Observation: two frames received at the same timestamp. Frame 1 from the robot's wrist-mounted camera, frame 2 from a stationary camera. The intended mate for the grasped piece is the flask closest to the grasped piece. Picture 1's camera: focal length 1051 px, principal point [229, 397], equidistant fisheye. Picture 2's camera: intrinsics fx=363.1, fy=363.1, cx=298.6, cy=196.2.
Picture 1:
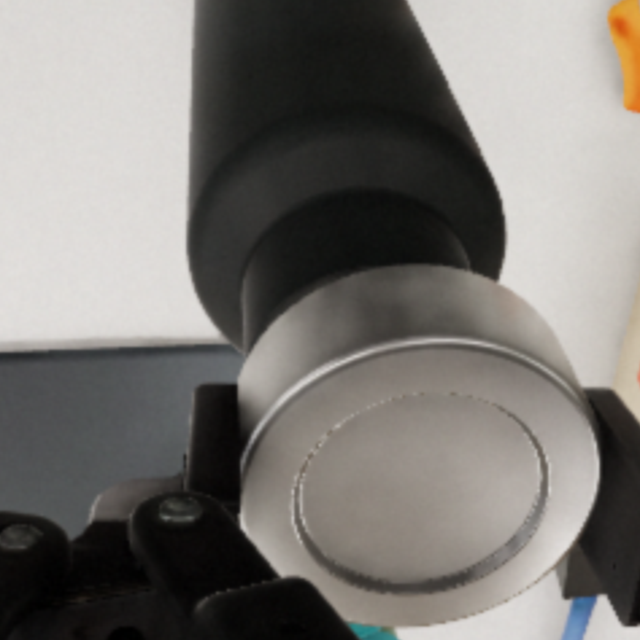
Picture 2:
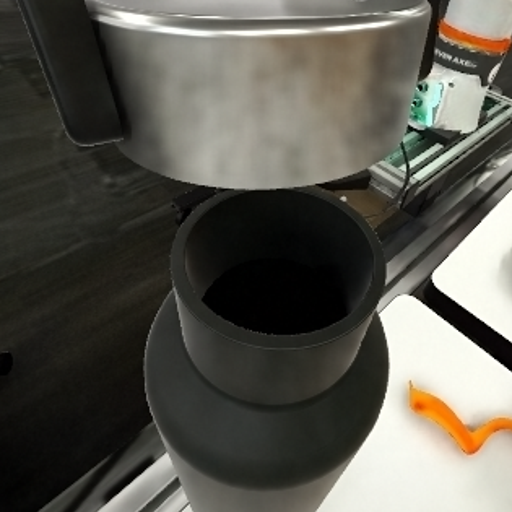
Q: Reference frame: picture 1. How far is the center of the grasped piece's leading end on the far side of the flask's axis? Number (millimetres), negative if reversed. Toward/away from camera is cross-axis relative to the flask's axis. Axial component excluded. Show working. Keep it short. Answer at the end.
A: Picture 1: leading end at [403, 416], flask at [372, 372]
Picture 2: leading end at [263, 112], flask at [281, 247]
Let g be the gap along the axis, d the offset away from picture 1's camera, and s the offset to the right in picture 1
s ≈ 3.9 mm
In picture 1 it looks 8.0 mm out along the axis: 0.65 g + 0.76 d - 0.01 s = 8.0
In picture 2 it looks 26.4 mm out along the axis: 0.66 g - 0.5 d + 0.56 s = 26.4
Solving: g = 27.1 mm, d = -12.6 mm
=> -12.6

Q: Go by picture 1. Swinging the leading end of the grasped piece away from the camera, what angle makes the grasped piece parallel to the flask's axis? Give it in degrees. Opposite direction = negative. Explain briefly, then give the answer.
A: If it were straight, the grasped piece would be seen about 43° from end-on
It's seen about 36° from end-on
Its rear end leans 43 - 36 = 7° closer to the camera, so its leading end points farther from the camera
=> -7
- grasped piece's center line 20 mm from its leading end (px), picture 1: [421, 493]
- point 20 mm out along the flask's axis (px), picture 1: [385, 444]
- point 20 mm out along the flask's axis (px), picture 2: [289, 178]
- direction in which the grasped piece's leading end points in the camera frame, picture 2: [-0.03, 0.82, 0.58]
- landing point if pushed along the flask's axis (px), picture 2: [258, 211]
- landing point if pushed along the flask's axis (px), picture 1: [382, 317]

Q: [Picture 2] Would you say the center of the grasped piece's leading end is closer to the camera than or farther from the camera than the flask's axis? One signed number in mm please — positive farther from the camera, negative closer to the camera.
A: 11.6

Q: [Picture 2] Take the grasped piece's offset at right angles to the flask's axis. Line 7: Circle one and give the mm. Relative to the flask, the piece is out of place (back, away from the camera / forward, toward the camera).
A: Back, away from the camera, 11.6 mm

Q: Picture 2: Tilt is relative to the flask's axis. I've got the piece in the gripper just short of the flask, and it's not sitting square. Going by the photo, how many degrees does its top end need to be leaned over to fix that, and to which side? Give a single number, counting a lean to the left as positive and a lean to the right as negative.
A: -4°
